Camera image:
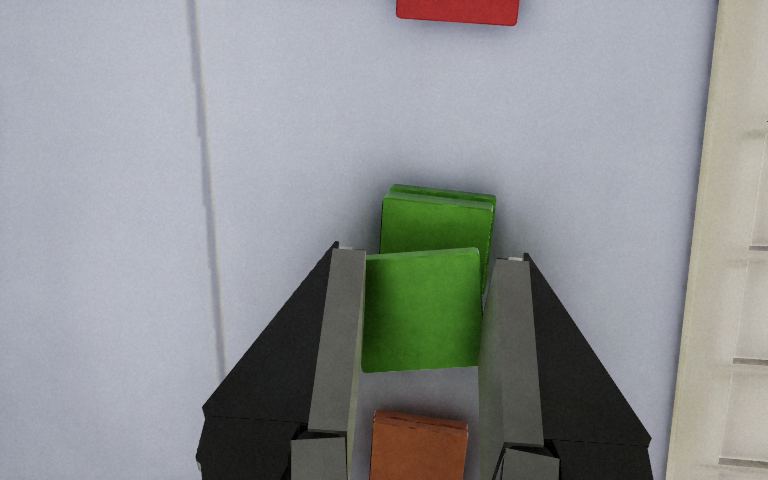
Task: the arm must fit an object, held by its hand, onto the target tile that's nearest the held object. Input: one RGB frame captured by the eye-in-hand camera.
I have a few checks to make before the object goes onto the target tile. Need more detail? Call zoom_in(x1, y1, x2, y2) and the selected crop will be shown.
zoom_in(270, 120, 570, 420)
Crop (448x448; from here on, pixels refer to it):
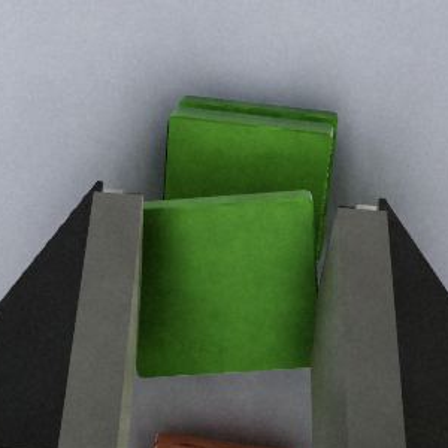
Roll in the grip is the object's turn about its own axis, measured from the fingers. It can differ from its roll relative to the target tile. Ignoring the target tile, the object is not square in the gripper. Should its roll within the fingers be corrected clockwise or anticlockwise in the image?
Clockwise
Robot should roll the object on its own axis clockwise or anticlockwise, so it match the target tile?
clockwise
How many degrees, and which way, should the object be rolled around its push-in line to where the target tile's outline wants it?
9° clockwise.
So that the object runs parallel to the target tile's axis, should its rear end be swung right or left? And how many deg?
left, 8°
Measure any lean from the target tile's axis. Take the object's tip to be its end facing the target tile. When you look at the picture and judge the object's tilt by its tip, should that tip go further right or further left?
The tip should go further right.
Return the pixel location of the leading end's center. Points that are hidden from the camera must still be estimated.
(221, 281)
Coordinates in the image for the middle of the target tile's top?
(242, 200)
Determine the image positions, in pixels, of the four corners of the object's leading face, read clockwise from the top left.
(117, 202), (311, 188), (320, 356), (138, 368)
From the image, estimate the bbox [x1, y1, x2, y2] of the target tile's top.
[157, 114, 333, 284]
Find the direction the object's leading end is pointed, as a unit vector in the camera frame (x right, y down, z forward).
[0.04, -0.38, 0.92]
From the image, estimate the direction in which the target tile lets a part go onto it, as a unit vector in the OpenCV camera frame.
[0.17, -0.36, 0.92]
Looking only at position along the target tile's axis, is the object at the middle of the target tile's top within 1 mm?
no
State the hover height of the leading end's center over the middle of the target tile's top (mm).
28 mm
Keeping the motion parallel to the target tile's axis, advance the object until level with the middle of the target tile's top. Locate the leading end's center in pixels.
(245, 202)
